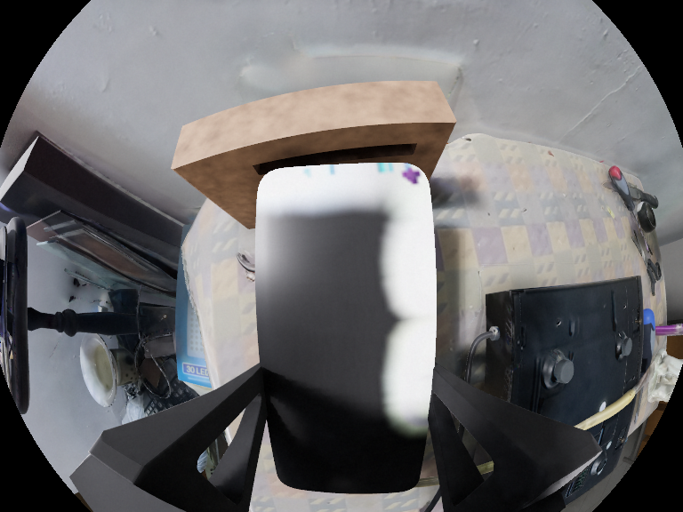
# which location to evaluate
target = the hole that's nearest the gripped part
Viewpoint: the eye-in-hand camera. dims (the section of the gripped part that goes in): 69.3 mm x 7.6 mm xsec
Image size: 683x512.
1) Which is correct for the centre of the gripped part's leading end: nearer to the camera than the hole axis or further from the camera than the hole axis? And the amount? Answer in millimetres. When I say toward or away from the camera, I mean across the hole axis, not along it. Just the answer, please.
0 mm
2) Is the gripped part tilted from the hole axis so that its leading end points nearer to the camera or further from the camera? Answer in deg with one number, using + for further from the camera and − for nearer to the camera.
-9
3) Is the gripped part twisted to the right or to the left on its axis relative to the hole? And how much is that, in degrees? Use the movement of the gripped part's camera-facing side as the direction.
0 degrees
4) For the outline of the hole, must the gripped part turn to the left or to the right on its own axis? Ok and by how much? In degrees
0 degrees
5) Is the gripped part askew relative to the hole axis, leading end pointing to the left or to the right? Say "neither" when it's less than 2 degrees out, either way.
right
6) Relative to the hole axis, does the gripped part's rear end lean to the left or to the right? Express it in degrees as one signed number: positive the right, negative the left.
-5
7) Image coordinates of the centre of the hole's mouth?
(334, 156)
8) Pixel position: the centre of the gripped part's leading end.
(342, 166)
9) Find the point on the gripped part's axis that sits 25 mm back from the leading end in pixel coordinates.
(343, 226)
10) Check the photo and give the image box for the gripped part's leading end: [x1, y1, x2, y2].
[269, 162, 415, 175]
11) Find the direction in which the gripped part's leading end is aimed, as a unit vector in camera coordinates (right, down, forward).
[-0.02, -1.00, 0.06]
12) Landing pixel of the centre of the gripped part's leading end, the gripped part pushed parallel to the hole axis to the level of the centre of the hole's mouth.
(340, 155)
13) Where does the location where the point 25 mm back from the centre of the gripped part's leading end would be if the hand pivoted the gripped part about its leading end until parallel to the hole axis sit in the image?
(349, 222)
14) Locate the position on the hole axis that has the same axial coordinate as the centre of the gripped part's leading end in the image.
(335, 168)
